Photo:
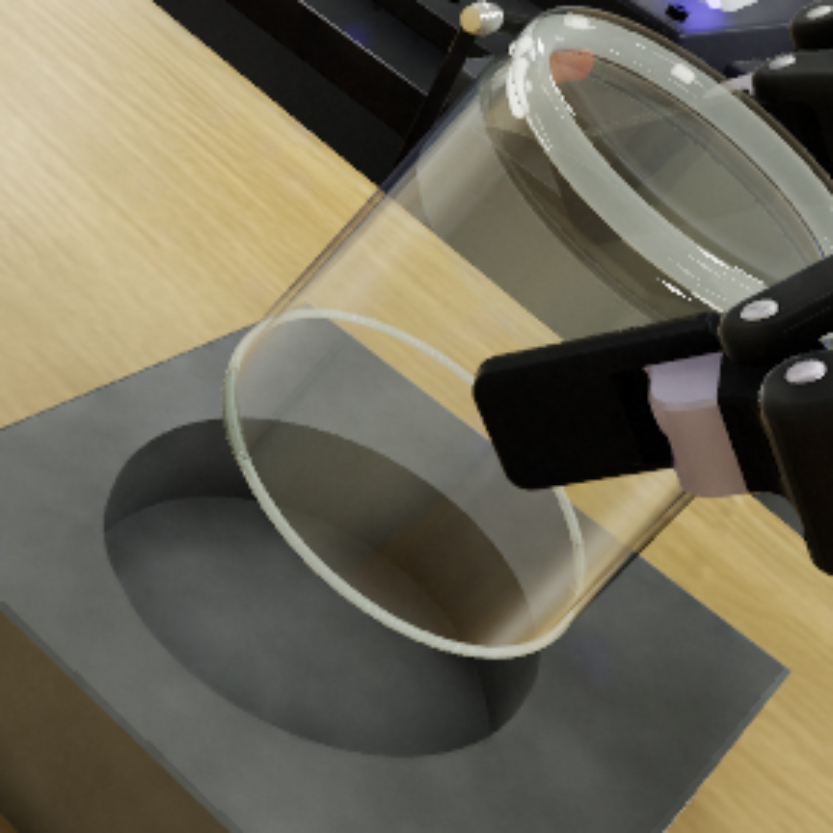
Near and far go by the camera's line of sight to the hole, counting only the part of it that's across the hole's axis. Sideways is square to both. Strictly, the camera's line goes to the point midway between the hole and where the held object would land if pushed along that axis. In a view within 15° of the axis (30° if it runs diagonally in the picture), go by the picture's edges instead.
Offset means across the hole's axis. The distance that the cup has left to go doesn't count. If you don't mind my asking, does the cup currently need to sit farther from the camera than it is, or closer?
closer
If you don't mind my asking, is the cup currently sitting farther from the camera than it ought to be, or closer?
farther
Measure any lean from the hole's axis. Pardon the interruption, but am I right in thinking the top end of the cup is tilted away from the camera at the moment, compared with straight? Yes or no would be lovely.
No
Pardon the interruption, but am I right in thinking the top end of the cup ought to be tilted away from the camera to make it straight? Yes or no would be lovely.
Yes
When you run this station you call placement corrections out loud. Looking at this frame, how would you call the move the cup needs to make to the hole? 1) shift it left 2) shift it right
1
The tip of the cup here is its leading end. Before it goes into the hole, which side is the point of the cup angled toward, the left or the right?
It's angled toward the left.
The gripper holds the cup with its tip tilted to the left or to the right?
The tip is tilted to the left.
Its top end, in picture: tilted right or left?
right
